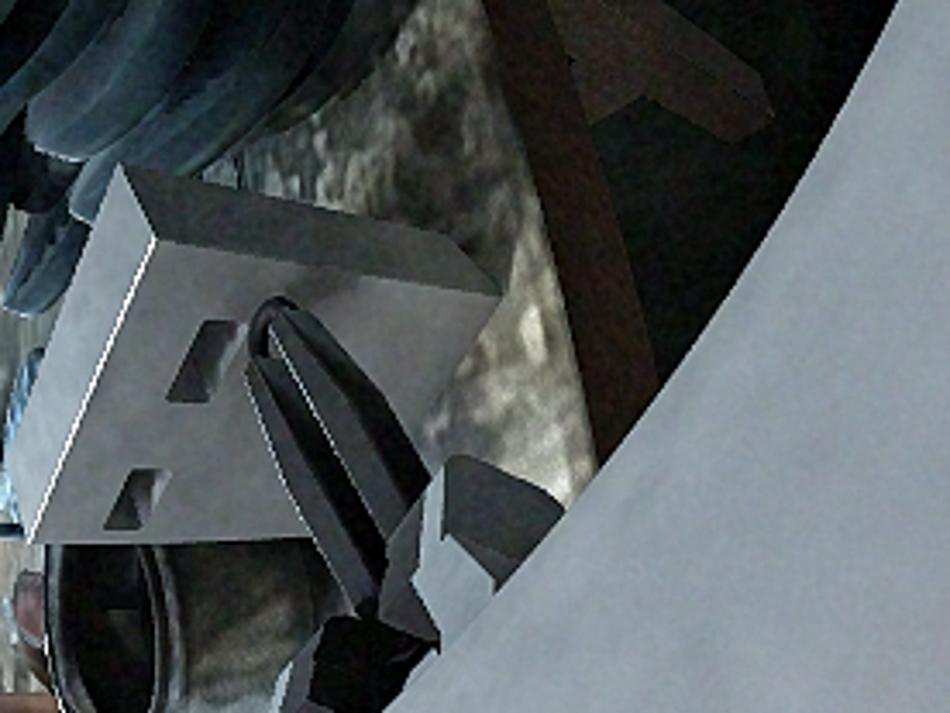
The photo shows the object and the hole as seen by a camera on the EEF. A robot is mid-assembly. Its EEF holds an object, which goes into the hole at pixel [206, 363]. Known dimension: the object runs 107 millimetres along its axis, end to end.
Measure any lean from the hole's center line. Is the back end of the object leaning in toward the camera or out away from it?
toward
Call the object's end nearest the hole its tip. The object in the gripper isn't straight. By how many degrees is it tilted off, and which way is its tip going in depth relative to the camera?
3°, tip away from the camera
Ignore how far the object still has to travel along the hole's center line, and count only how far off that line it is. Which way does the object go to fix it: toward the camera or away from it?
Away from the camera, 7.1 mm.
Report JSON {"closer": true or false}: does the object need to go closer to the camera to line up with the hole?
{"closer": false}
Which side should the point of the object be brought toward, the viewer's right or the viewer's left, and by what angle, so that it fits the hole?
The viewer's left, 2°
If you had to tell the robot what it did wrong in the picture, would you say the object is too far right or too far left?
I'd say it's too far right.
